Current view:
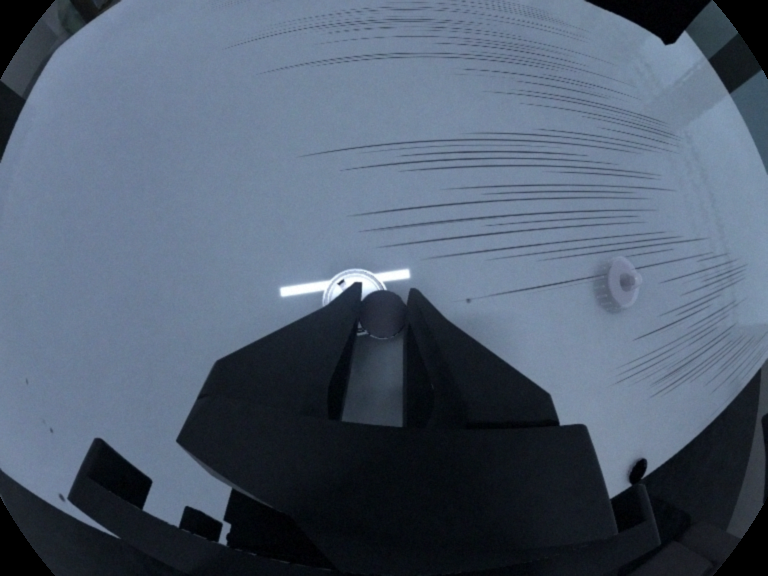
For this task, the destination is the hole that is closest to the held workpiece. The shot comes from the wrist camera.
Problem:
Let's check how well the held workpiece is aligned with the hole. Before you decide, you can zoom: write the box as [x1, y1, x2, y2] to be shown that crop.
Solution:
[300, 240, 470, 410]
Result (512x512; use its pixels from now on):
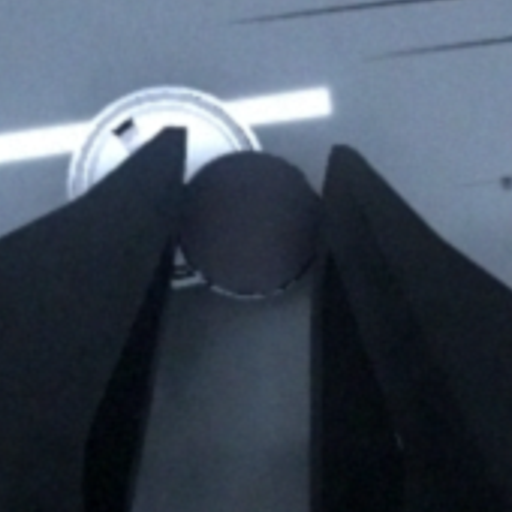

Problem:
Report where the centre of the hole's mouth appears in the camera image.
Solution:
(164, 182)

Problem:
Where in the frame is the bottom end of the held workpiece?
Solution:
(248, 225)

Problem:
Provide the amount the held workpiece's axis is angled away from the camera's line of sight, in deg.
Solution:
12

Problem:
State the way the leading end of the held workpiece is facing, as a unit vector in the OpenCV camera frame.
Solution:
[-0.06, 0.29, 0.96]

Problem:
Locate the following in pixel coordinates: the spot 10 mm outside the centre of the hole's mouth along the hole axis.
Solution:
(160, 176)

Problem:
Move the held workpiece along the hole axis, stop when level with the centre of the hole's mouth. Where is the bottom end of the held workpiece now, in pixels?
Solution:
(248, 226)

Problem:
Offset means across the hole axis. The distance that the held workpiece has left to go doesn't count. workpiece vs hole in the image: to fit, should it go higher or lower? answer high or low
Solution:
high

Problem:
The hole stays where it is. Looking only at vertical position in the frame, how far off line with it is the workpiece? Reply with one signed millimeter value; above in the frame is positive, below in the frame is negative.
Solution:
-6 mm

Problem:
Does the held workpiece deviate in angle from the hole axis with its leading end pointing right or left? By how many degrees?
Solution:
Hard to tell from this view: probably between 9° left and 22° right. I'd look again from closer, or from another side.

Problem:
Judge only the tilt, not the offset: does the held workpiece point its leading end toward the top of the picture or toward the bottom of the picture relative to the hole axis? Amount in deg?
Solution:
Hard to tell from this view: probably between 16° up and 15° down. A closer look or another angle would help.
